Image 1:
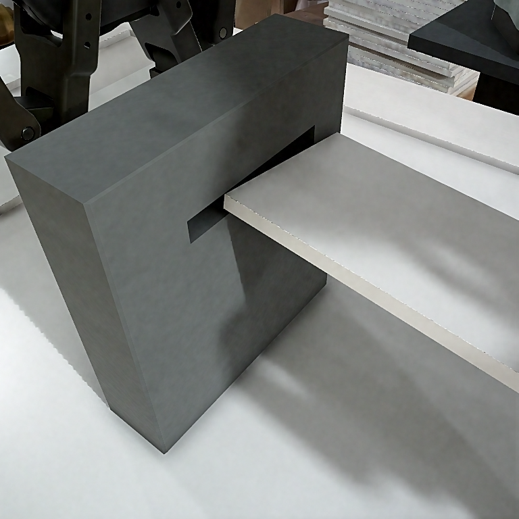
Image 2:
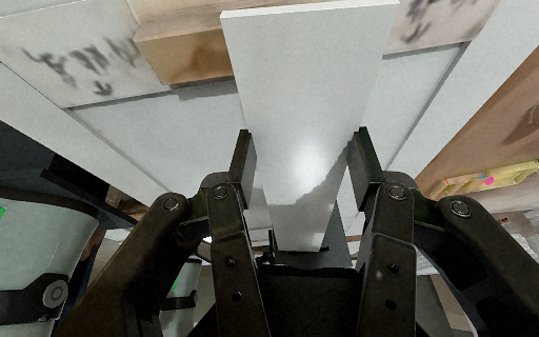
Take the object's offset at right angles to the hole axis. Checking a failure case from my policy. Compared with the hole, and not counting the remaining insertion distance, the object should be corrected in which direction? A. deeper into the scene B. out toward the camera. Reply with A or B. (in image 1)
B

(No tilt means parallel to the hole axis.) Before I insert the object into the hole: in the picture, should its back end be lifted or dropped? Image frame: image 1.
Lifted

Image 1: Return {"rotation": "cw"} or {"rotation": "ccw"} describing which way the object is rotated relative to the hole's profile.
{"rotation": "cw"}

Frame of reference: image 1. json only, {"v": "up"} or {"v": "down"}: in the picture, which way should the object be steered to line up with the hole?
{"v": "down"}

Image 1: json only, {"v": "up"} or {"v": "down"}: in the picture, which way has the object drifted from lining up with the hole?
{"v": "up"}
